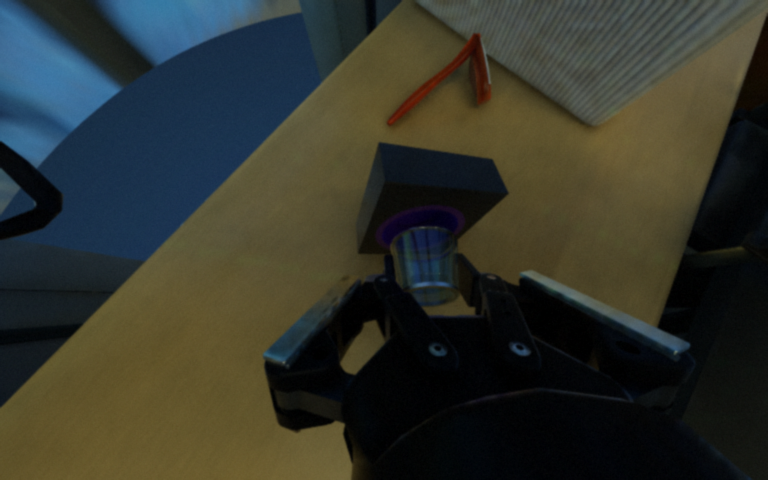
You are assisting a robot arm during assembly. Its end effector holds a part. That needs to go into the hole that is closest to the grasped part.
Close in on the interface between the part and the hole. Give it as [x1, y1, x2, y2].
[320, 190, 480, 350]
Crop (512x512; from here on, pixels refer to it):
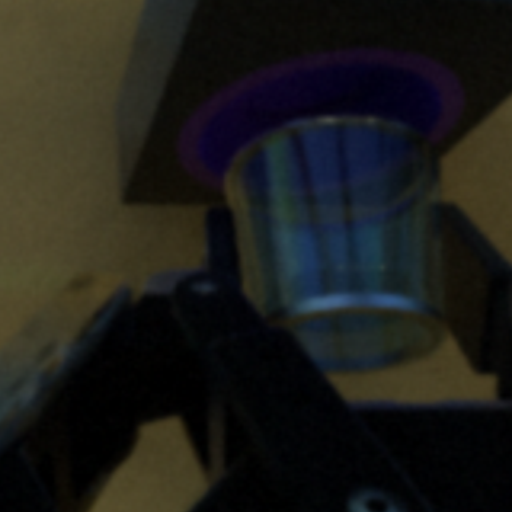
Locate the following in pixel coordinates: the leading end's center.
[330, 178]
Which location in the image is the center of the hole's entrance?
[318, 135]
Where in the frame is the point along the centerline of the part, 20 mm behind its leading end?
[339, 255]
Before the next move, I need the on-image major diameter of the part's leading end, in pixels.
216
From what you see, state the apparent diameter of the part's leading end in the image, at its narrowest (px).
115
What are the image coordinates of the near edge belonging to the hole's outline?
[304, 70]
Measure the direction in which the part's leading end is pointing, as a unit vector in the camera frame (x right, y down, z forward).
[0.00, -0.82, 0.57]
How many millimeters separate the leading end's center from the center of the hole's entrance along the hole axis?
6.8 mm
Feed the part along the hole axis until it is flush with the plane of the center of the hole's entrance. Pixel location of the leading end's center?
[324, 152]
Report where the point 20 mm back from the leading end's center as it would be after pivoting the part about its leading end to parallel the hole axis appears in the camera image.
[348, 258]
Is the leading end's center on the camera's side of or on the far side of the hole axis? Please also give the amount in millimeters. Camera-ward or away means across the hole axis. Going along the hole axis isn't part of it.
9.2 mm to the far side
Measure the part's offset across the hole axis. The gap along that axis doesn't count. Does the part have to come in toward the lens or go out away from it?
in
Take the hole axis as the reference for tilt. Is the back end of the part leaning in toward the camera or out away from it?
toward
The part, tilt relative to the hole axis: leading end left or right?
right
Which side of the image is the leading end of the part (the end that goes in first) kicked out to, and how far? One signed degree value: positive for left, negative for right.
-5°
